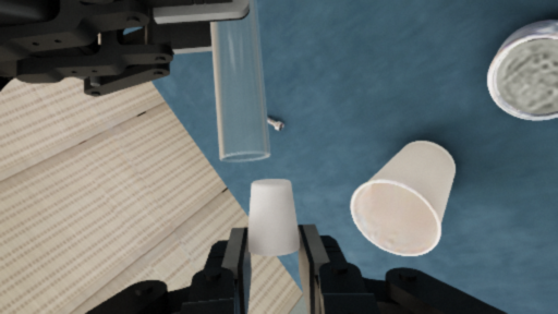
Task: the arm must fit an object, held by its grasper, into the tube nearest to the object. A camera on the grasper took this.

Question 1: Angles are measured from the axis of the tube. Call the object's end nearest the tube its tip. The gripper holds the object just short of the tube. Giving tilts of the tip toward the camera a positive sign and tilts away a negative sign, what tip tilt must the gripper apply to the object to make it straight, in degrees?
-13°
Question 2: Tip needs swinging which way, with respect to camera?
Away from the camera.
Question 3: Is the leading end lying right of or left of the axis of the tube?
Right
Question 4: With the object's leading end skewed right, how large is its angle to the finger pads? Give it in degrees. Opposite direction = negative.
0
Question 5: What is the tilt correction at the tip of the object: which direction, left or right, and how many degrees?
Left, 3°
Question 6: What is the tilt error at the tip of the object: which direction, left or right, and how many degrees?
Right, 3°
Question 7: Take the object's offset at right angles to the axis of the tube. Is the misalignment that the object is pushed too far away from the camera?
No
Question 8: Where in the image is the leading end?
[271, 181]
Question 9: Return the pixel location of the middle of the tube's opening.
[245, 158]
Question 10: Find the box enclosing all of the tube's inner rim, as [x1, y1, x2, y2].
[222, 154, 268, 161]
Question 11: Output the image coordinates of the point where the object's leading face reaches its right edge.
[291, 180]
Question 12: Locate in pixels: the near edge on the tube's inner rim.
[244, 154]
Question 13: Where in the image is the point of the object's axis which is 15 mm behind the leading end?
[272, 219]
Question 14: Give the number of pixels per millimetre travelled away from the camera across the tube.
0.4
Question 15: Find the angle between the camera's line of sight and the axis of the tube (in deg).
81 deg
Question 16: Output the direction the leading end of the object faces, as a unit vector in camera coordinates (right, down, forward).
[-0.03, -1.00, -0.08]
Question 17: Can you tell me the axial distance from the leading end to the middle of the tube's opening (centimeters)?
1.1 cm
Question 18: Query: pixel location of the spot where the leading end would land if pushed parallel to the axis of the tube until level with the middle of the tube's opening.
[268, 152]
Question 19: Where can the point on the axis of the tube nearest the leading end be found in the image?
[247, 185]
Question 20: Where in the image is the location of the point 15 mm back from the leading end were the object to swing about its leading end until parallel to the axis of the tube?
[274, 220]
